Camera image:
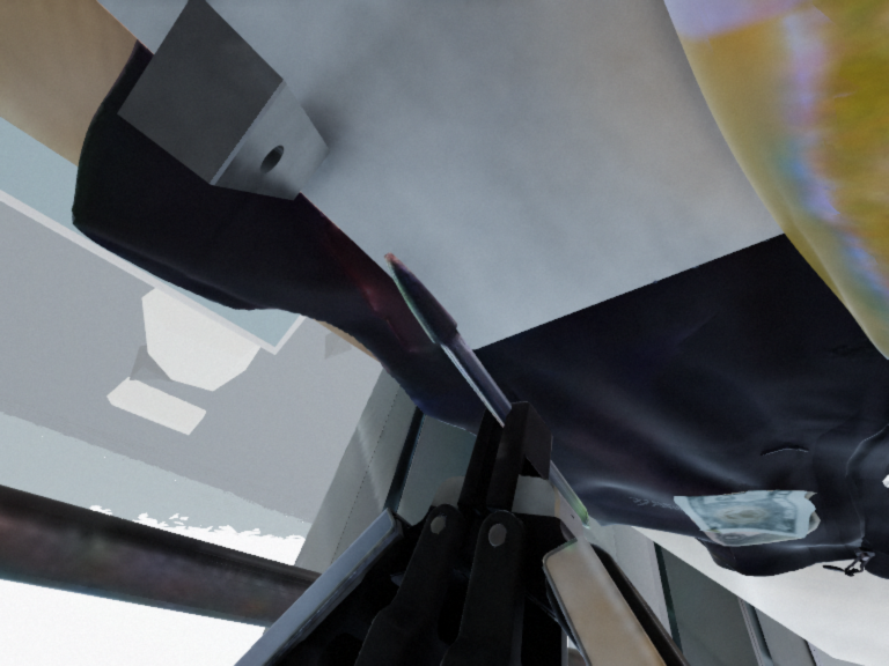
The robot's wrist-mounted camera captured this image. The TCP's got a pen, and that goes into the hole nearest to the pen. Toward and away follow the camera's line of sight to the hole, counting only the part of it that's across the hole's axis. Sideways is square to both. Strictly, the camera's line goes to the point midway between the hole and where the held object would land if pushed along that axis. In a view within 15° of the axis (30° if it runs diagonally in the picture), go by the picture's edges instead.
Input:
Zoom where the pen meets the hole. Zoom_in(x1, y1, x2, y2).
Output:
zoom_in(220, 80, 480, 340)
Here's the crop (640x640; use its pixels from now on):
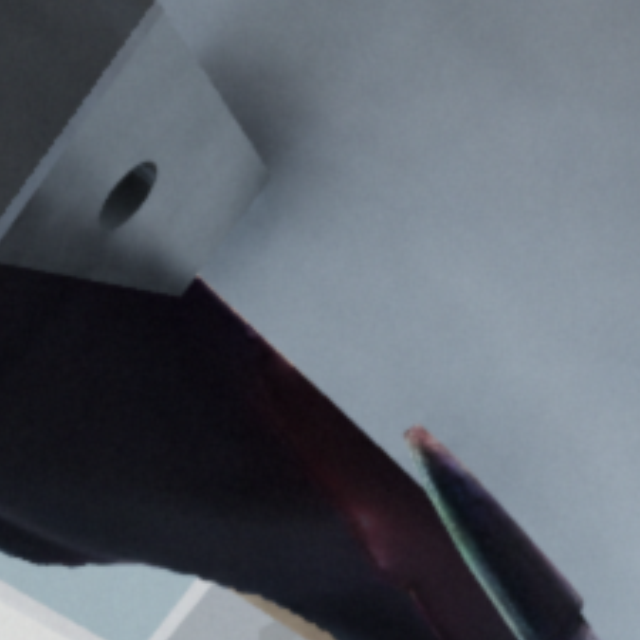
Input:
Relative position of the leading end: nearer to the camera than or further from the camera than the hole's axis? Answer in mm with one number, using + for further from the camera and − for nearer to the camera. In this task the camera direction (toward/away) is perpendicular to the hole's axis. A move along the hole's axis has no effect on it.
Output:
2
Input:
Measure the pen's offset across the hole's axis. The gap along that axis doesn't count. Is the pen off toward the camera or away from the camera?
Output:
away from the camera
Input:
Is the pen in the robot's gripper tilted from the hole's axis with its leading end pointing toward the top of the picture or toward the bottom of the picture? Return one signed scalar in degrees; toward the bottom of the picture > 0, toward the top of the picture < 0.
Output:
-12
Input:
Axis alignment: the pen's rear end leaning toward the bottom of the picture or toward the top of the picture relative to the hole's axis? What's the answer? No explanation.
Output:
Down
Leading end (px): x=409, y=428
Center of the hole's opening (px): x=128, y=197
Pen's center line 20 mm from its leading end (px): x=512, y=565
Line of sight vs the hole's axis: 74°
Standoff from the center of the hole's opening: 33 mm
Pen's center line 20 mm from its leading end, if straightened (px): x=534, y=538
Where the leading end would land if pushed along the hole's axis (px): x=140, y=192
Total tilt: 13°
